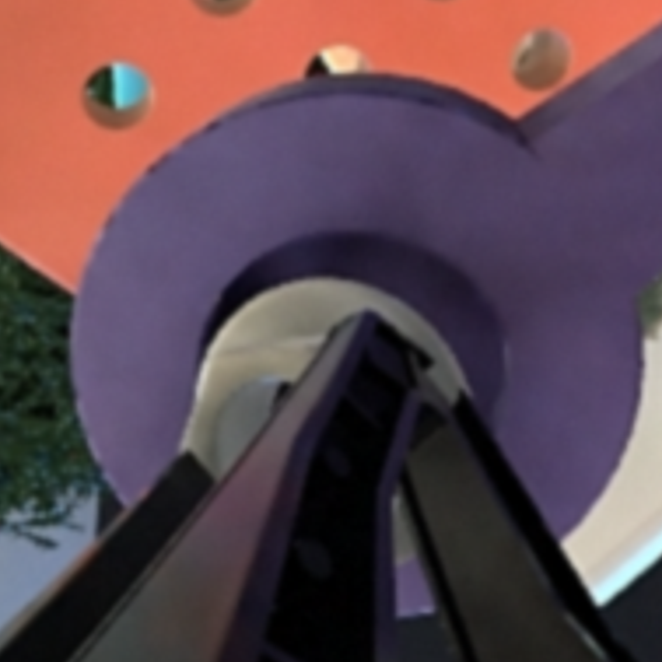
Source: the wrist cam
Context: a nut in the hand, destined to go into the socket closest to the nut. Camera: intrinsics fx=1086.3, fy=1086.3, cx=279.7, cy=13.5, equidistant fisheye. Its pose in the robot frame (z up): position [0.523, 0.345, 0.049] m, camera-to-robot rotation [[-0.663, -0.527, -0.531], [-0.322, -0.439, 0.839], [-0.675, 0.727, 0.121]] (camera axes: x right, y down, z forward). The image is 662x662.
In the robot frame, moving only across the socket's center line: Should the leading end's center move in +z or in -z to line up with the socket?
-z

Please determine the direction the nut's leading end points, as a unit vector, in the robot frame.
[-0.85, 0.51, -0.14]

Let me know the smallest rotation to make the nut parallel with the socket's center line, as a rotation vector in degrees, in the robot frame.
[7, 5, -23]

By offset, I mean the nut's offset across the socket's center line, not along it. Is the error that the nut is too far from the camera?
Yes

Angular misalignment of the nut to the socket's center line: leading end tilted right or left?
right

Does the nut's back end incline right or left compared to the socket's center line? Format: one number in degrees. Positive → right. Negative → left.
-24

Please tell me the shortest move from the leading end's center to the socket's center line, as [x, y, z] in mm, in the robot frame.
[0.4, 0.3, -2.2]
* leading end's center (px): (334,427)
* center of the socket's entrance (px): (351,380)
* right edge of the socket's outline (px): (506,407)
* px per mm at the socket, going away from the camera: 7.9
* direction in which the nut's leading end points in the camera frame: [0.50, 0.12, 0.86]
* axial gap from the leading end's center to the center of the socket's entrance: 0.92 cm
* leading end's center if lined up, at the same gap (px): (345,411)
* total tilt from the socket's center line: 24°
